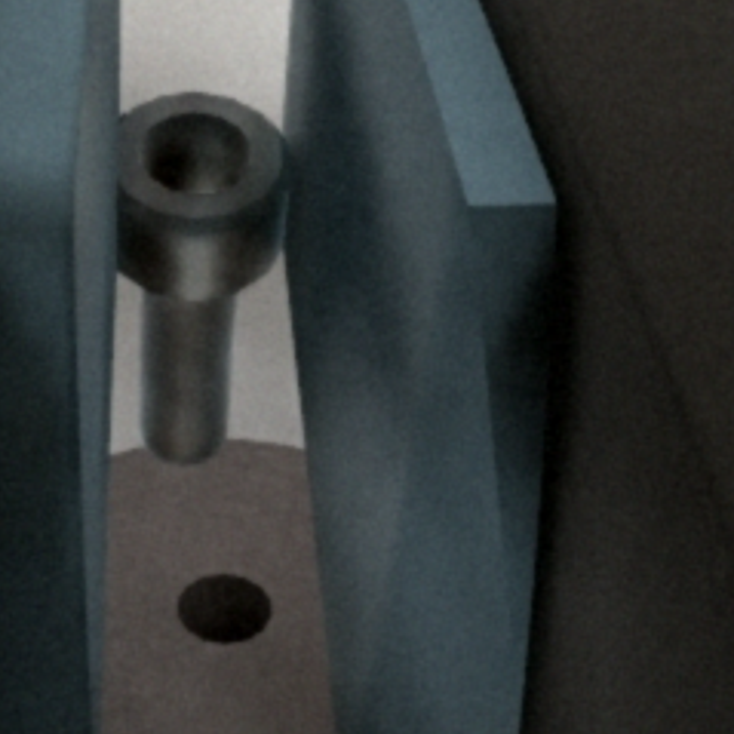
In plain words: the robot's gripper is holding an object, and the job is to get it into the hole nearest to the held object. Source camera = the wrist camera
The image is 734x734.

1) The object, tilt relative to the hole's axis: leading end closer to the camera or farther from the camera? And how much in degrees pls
Farther, 15.0 degrees

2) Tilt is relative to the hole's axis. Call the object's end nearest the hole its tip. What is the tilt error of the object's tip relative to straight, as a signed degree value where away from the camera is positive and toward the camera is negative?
+15.0°

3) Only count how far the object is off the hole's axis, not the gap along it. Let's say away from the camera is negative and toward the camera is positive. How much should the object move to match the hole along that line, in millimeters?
+3 mm

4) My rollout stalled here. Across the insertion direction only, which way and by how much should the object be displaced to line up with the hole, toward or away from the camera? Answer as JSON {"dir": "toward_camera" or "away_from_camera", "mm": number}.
{"dir": "toward_camera", "mm": 3}

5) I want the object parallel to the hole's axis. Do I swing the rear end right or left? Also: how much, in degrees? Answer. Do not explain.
Left, 1.2 degrees

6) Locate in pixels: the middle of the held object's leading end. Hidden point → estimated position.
(182,432)

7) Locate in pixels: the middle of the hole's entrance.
(224,608)

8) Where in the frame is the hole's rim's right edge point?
(272,609)

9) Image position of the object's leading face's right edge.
(227,434)

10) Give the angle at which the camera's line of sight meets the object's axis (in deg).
31.9 degrees

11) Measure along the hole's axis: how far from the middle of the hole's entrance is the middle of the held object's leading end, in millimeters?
14 mm

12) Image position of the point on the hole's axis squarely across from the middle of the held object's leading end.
(231,462)

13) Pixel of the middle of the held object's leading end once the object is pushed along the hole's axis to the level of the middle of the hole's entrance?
(180,578)

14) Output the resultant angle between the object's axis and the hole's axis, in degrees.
15.0 degrees
